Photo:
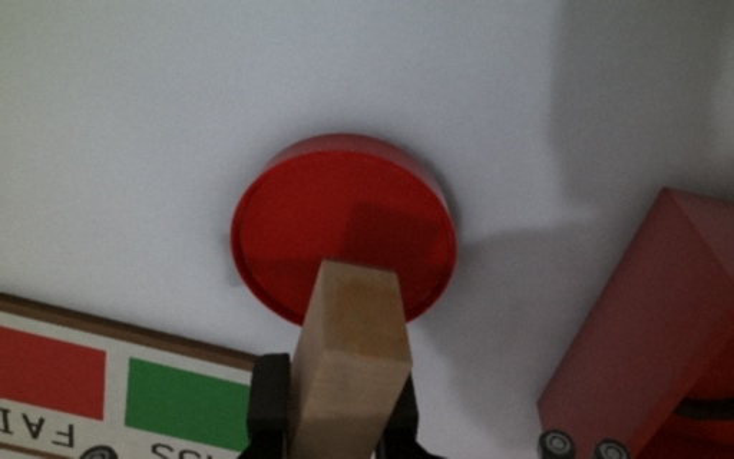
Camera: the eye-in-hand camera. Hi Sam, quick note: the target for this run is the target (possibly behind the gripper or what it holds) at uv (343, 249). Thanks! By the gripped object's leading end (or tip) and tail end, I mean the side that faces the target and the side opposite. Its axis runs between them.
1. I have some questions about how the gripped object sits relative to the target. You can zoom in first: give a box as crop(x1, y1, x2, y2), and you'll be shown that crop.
crop(80, 19, 520, 459)
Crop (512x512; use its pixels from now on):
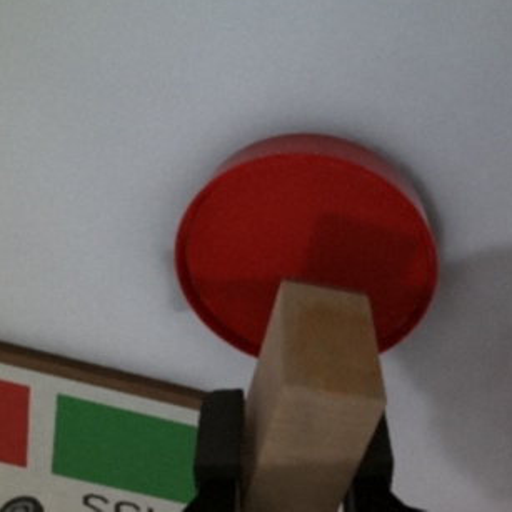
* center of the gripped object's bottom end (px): [296, 365]
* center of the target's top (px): [305, 268]
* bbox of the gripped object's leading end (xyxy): [236, 274, 364, 441]
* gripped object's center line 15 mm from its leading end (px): [297, 421]
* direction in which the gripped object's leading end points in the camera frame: [-0.07, -0.55, 0.83]
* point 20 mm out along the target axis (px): [296, 323]
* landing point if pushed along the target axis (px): [308, 283]
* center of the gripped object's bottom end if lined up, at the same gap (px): [292, 349]
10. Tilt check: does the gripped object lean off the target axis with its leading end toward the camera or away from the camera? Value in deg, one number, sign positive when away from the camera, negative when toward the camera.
+2
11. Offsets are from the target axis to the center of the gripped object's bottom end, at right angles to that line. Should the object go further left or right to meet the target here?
left
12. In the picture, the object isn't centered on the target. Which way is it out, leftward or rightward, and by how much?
Rightward, 1.3 mm
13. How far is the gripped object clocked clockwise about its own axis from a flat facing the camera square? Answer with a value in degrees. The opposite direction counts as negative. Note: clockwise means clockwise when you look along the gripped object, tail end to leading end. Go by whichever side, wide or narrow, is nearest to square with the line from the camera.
+16
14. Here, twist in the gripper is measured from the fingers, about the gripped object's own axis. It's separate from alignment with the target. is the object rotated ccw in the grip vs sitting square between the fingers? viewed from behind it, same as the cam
no
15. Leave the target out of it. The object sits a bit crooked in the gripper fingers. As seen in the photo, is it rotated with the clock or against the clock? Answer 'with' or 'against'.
with
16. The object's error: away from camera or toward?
Away from the camera.
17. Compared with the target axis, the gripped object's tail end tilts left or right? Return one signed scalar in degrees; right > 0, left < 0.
+7
